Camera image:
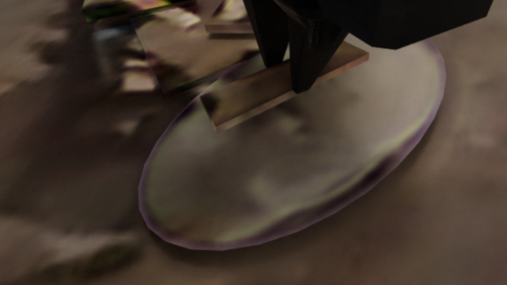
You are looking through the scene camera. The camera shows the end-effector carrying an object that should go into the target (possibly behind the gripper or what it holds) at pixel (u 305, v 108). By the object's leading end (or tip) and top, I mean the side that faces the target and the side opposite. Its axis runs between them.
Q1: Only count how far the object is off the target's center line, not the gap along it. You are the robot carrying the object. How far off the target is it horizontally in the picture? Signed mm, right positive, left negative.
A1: -10.7 mm
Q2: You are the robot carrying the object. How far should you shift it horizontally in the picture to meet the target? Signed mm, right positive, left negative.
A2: +10.7 mm
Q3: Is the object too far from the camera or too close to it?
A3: Too far from the camera, by 4.4 mm.
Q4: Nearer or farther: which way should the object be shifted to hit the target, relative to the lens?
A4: Nearer
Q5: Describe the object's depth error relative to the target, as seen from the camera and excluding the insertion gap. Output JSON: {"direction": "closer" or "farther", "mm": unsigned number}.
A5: {"direction": "farther", "mm": 4.4}
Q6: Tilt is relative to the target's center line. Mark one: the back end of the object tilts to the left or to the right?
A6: right
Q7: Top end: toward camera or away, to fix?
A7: toward
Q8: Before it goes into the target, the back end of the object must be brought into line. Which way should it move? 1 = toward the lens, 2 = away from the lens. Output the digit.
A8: 1
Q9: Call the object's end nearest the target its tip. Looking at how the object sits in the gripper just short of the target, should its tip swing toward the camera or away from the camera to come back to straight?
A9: Its tip should swing 2° away from the camera.
